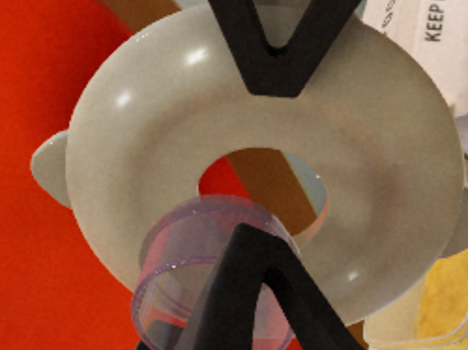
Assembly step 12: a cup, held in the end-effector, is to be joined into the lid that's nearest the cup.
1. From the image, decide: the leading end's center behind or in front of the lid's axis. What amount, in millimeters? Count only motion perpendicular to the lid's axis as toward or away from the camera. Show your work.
Leading end at x=222, y=250, lid at x=259, y=215
Gap along the axis ≈ 24.5 mm
Pushed straight in, it lands at x=231, y=201
Its miss has a component of 10.0 px toward the viewer
Scale that way ≈ 2.46 px/mm
Offset = 10.0 / 2.46 = 4.1 mm
=> In front, 4.1 mm
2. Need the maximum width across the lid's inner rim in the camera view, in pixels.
275 px
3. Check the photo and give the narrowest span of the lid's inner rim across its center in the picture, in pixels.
220 px
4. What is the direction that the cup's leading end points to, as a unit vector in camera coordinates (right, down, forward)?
[0.06, -0.53, 0.85]
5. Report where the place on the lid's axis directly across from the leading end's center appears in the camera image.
x=254, y=265
